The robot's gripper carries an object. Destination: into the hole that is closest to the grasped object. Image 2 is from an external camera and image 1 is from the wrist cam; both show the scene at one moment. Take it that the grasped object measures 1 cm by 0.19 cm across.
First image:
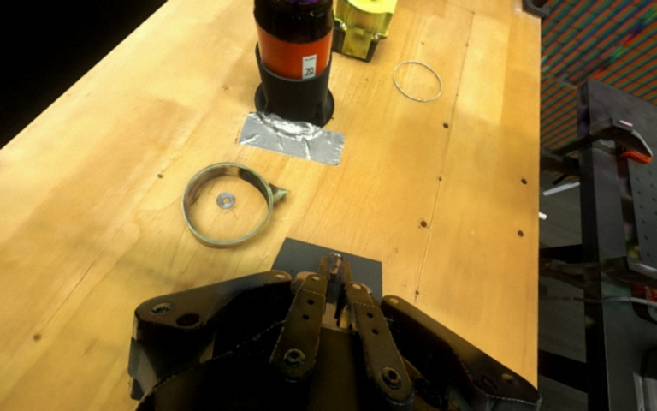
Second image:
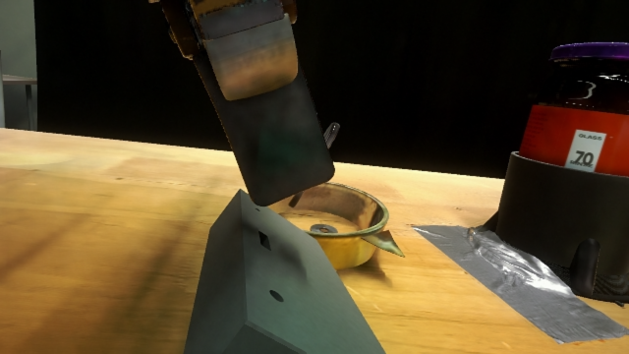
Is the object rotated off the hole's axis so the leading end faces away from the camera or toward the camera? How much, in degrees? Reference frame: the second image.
away, 3 degrees
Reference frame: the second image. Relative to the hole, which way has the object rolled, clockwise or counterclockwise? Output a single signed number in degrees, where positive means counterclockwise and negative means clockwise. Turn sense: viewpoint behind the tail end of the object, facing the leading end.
-7
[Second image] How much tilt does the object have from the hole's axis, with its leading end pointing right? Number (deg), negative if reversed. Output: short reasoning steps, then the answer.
Leading end at [289, 205]
20 mm back along its center line: [325, 142]
If it were straight, that would be at [333, 147]
The difference has a component of 9.0 px left
At about 3.65 px/mm, that's 9.0 / 3.65 = 2.5 mm
Its tail end leans asin(2.5 / 20) = 7° that way, so its leading end points right
=> 7
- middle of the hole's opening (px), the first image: [328, 280]
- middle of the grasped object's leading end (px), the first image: [331, 271]
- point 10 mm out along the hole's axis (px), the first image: [330, 273]
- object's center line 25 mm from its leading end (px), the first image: [337, 255]
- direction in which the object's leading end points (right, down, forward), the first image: [-0.15, 0.68, 0.72]
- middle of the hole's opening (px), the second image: [264, 240]
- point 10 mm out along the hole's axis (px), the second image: [286, 211]
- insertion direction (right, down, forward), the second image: [-0.60, 0.80, 0.02]
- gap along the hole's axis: 12.0 mm
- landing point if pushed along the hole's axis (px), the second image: [263, 239]
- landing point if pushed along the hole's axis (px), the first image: [328, 280]
